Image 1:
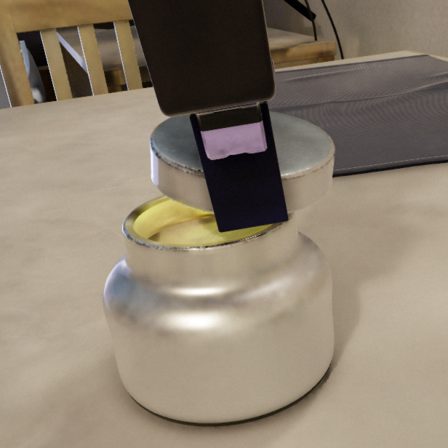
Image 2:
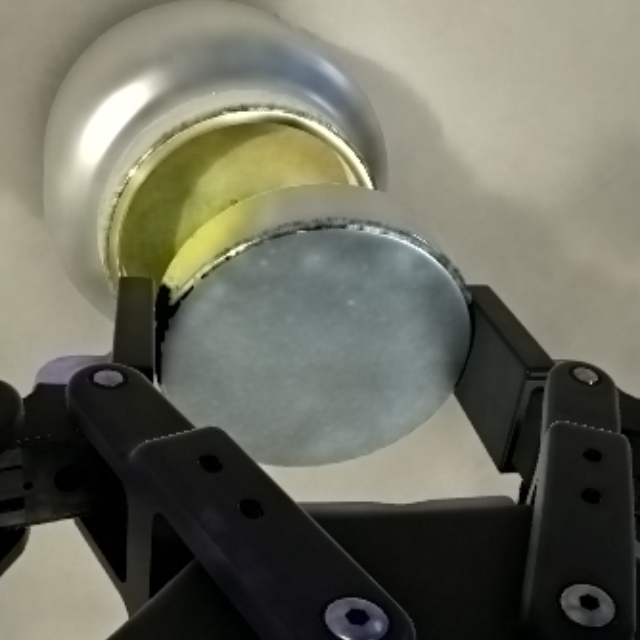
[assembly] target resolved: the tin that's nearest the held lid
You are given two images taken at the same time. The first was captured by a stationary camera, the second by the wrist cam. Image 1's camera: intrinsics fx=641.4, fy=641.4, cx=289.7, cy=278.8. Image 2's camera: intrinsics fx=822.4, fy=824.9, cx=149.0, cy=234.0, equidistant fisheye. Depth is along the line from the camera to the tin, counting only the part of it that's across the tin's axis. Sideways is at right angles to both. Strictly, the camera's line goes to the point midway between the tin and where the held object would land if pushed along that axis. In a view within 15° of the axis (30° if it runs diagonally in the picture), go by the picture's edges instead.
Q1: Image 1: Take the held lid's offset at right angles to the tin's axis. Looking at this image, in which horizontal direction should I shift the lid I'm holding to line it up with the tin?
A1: To the left.

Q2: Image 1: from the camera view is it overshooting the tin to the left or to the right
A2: to the right

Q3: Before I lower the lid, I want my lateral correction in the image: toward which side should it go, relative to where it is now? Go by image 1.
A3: The left.

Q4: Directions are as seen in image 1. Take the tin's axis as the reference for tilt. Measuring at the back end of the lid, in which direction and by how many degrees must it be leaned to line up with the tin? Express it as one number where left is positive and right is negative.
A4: +7°

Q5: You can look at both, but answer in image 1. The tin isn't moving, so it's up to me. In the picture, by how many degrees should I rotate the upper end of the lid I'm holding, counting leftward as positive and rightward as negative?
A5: 7°

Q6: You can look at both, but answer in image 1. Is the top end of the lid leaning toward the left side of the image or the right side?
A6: Right side

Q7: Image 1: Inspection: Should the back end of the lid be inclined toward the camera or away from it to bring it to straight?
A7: The back end should be inclined 8° away from the camera.

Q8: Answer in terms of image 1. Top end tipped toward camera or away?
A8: toward

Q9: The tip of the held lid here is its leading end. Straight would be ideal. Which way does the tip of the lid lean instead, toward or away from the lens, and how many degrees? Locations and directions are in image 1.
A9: Away from the lens, 8°

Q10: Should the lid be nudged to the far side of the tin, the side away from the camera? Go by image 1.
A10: No

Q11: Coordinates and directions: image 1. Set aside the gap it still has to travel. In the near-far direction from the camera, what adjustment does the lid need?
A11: Move it nearer the camera.
